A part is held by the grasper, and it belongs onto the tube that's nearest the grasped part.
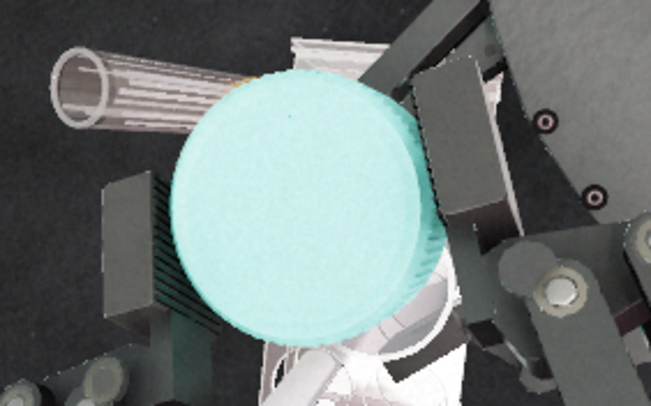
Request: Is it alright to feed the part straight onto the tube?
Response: No. Swing the part's tail end 4° to the right, pivoting on its leading end. Shift the part 3 mm to the right and 14 mm toward the bottom of the picture. Then guide it straight on.

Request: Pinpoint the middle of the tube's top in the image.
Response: (375, 283)

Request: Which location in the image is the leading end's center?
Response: (323, 208)

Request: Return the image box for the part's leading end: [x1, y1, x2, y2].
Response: [209, 81, 449, 333]

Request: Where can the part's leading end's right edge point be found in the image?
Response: (450, 208)

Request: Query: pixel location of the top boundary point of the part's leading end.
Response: (324, 81)

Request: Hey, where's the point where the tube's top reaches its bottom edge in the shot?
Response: (375, 362)

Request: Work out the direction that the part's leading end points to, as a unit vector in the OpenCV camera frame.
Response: [0.27, -0.04, 0.96]

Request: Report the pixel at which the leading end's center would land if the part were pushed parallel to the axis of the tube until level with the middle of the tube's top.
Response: (360, 205)

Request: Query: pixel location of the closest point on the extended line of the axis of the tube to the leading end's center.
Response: (343, 311)

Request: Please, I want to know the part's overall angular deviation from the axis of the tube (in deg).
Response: 4
